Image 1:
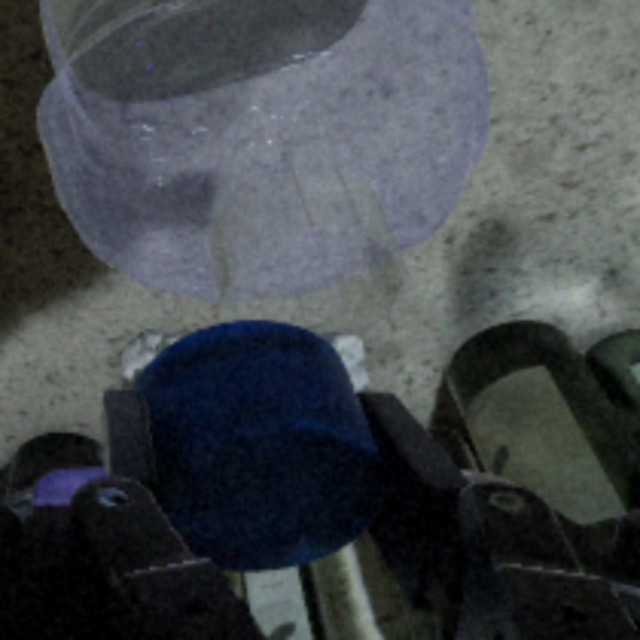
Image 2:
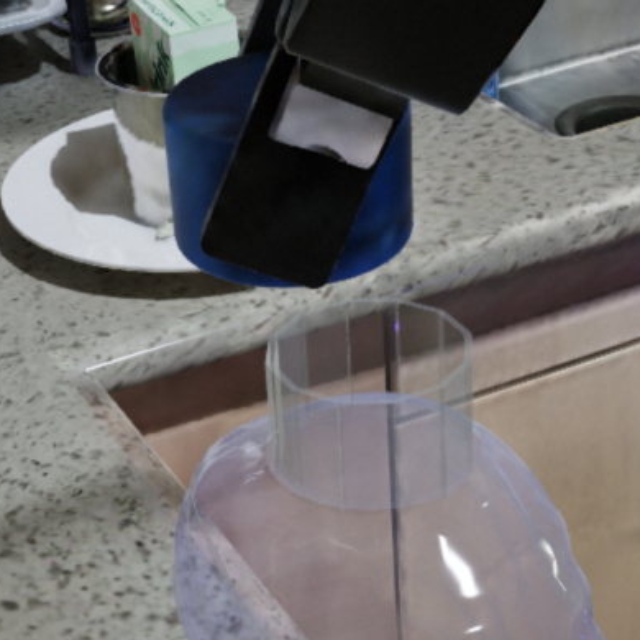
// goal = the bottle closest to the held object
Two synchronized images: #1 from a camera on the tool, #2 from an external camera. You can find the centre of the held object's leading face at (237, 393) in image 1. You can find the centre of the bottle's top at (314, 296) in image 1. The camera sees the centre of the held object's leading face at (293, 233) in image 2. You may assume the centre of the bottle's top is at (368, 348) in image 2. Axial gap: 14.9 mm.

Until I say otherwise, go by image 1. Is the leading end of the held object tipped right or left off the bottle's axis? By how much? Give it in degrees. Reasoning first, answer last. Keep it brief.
Leading end at (237, 393)
20 mm back along its center line: (257, 479)
If it were straight, that would be at (254, 479)
The difference has a component of 3.0 px right
At about 5.73 px/mm, that's 3.0 / 5.73 = 0.5 mm
Its rear end leans asin(0.5 / 20) = 1° that way, so its leading end points left
So: 1° left
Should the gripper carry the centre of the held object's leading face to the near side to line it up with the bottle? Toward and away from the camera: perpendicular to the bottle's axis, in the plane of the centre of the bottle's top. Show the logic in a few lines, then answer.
Image 1: leading end at (237, 393), bottle at (314, 296)
Image 2: leading end at (293, 233), bottle at (368, 348)
Let g be the gap along the axis, d the offset away from image 1's camera, and s the offset to the right in image 1
s ≈ -18.8 mm
In image 1 it looks 14.0 mm out along the axis: 0.71 g + 0.7 d + 0.05 s = 14.0
In image 2 it looks 20.8 mm out along the axis: 0.86 g - 0.17 d - 0.48 s = 20.8
Solving: g = 14.9 mm, d = 6.2 mm
So: yes
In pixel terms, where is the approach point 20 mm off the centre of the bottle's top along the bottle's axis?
(338, 371)
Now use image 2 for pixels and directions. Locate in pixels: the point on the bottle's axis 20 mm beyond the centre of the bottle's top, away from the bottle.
(364, 245)
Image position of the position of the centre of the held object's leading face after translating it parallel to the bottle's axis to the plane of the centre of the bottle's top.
(298, 306)
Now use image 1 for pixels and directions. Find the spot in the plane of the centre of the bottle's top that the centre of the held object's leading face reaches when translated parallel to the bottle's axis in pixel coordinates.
(226, 338)
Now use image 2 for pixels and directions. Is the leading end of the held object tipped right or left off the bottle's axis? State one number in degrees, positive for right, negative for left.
0
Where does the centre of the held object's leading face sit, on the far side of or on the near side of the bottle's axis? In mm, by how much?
15.9 mm to the far side
